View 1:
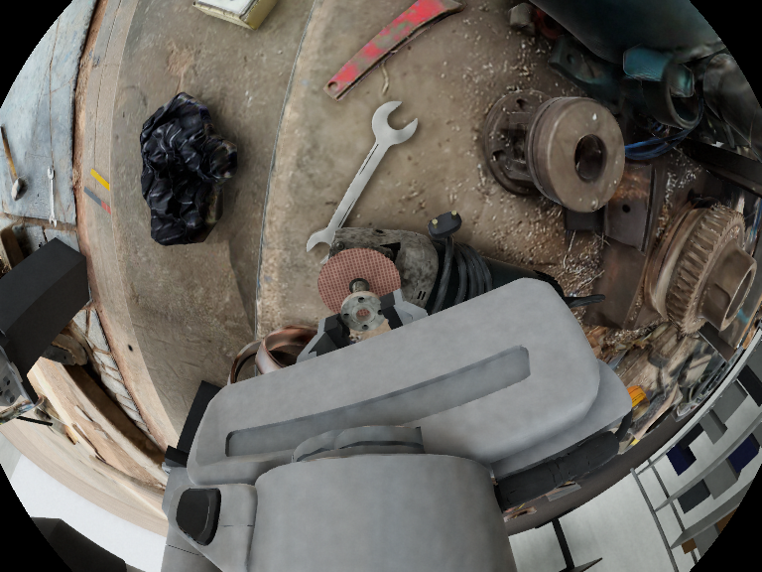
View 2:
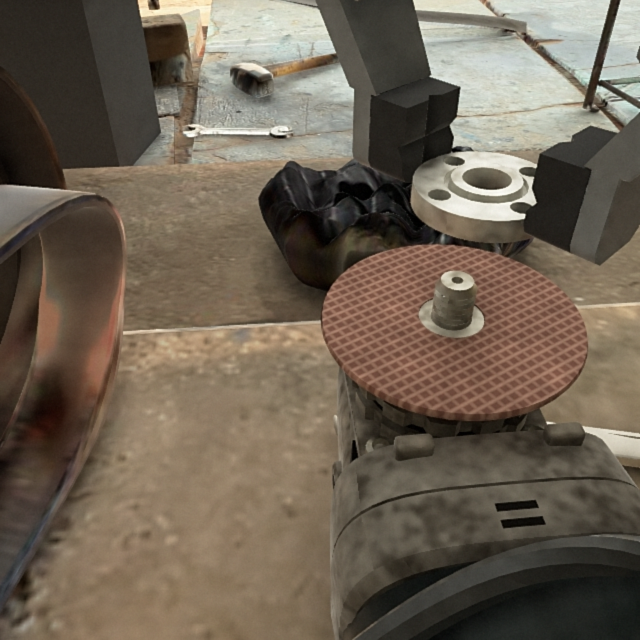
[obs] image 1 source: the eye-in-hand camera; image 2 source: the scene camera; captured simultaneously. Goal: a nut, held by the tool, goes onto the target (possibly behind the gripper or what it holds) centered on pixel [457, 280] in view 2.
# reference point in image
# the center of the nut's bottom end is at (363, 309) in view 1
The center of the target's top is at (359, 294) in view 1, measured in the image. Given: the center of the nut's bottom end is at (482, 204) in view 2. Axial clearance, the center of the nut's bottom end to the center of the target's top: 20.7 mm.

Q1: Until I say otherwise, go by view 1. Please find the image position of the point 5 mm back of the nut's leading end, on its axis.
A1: (363, 314)
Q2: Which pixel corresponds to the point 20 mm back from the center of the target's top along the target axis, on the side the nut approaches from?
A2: (360, 311)
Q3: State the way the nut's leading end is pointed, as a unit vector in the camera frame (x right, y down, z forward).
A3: [-0.08, -0.53, 0.85]
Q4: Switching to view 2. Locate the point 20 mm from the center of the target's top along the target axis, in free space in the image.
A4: (470, 204)
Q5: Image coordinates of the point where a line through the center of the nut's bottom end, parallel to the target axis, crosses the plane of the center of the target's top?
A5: (467, 283)
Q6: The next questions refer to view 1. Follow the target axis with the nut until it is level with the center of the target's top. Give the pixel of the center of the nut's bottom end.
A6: (362, 292)
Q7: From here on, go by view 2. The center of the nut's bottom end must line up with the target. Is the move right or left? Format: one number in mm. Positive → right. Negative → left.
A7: -2.5
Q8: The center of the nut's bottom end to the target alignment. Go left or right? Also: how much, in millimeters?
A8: 2.5 mm left
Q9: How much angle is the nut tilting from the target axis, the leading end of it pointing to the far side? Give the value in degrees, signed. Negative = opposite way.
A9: 0
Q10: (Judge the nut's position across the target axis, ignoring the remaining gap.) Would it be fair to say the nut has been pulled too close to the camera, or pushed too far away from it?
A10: pulled
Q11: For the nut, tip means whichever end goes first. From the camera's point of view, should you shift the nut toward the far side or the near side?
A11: The far side
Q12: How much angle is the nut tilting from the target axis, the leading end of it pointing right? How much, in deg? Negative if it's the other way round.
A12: 0
